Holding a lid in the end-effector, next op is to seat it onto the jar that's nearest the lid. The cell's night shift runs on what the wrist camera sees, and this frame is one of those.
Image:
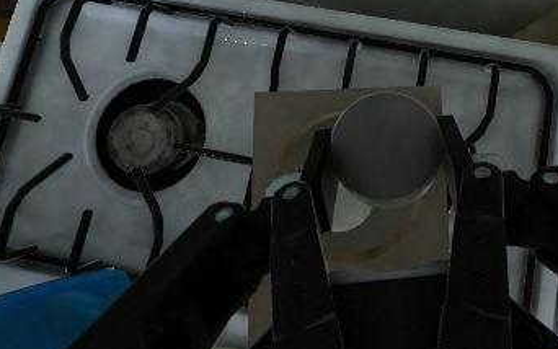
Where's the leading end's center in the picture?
[387, 152]
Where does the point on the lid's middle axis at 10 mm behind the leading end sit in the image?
[386, 145]
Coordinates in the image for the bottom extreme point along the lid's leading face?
[386, 208]
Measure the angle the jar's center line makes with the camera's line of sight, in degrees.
14 deg
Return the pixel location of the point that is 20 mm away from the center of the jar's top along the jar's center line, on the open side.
[330, 200]
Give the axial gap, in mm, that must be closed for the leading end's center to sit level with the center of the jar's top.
Can't tell exactly when looking along the axis: probably 20 to 40 mm. A look from the side would settle it.
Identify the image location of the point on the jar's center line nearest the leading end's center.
[324, 207]
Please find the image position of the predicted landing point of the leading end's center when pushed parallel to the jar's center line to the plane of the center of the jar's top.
[388, 145]
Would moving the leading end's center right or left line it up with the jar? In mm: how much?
Left, 26 mm
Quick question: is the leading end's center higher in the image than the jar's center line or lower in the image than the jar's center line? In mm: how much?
Higher, 22 mm
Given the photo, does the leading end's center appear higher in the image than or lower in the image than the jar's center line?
Higher
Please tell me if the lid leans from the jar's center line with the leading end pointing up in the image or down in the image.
Down
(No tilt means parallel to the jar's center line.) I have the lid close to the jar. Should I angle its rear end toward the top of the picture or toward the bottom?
Bottom
